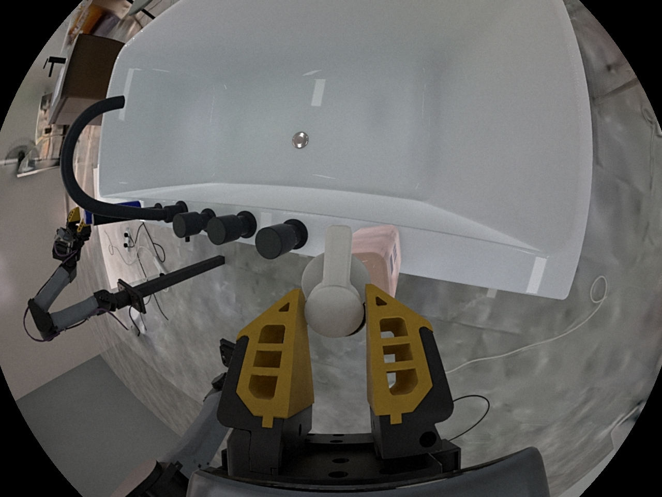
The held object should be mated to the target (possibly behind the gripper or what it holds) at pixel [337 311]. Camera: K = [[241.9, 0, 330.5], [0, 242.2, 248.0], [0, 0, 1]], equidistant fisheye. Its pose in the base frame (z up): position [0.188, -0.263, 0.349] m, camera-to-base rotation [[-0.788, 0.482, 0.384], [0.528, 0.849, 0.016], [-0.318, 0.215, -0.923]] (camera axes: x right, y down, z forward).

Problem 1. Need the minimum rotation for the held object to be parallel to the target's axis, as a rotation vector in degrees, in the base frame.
[9, 13, 0]

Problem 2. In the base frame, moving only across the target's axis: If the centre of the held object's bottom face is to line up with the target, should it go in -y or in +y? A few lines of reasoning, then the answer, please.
Move right ≈ -1.3 mm, along [-0.83, 0.56, 0.00]
Move down in the image ≈ 23.4 mm, along [0.56, 0.83, 0.00]
y: -1.3 × 0.56 + 23.4 × 0.83 = 18.7 mm
Answer: +y

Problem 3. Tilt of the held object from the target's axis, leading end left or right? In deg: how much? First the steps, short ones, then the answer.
Leading end at (336, 283)
30 mm back along its center line: (334, 306)
If it were straight, that would be at (318, 304)
The difference has a component of 15.9 px right
At about 1.93 px/mm, that's 15.9 / 1.93 = 8.2 mm
Its back end leans asin(8.2 / 30) = 16° that way, so its leading end points left
Answer: 16° left

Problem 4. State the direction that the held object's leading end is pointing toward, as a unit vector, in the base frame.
[0.23, -0.15, -0.96]

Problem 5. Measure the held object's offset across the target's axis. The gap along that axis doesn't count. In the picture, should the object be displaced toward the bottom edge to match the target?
Yes

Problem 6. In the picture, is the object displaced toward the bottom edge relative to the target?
No

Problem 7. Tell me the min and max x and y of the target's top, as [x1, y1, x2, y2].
[309, 283, 367, 337]

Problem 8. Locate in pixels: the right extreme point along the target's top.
(367, 316)

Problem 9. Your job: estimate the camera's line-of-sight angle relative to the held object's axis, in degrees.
22

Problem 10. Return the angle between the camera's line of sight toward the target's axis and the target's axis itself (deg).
32

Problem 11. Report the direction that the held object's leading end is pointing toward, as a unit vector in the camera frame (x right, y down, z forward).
[0.05, -0.23, 0.97]

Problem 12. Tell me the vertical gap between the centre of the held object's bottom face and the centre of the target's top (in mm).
8.0

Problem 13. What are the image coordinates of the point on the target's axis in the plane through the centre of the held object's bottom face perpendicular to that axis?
(333, 317)

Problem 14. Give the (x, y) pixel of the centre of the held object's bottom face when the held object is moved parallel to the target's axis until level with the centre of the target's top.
(339, 279)
